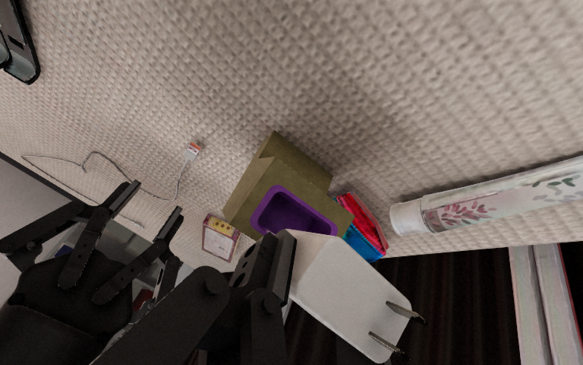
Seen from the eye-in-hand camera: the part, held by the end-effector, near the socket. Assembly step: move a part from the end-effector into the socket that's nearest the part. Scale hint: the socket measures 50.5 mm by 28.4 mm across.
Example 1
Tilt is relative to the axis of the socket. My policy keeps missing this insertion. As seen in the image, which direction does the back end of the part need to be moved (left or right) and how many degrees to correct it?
Left, 4.9 degrees

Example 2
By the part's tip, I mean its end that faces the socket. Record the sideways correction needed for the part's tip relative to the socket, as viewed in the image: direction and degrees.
Right, 4.9°

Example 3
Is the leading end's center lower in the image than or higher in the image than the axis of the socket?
Lower

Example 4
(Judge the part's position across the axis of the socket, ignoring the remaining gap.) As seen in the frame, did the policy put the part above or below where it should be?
Below

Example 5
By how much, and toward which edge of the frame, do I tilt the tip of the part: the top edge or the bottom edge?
8.0° toward the top edge

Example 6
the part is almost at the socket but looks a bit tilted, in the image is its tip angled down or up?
its tip is angled down.

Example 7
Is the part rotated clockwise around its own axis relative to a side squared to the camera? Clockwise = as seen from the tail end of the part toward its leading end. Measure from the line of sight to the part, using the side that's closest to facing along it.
Yes

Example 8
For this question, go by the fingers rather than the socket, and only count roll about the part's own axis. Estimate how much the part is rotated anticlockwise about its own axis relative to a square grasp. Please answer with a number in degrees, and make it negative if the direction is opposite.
0.0

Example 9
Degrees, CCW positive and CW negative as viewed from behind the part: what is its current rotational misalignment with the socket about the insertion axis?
-7.3°

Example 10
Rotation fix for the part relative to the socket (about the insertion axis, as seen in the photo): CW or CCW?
CCW

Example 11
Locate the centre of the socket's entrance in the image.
[295, 226]

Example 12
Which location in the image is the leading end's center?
[302, 273]

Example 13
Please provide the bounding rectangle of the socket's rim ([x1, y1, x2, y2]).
[254, 188, 334, 262]

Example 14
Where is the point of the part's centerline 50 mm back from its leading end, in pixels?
[360, 301]

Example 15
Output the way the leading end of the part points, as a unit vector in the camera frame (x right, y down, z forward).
[-0.38, 0.09, 0.92]

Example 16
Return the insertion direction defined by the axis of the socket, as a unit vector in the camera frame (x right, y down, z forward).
[-0.30, -0.05, 0.95]

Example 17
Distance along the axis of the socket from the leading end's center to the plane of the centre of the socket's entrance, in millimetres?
49.0 mm

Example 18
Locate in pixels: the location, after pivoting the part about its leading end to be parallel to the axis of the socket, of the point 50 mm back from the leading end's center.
[350, 323]

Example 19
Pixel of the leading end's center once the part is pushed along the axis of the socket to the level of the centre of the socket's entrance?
[278, 248]
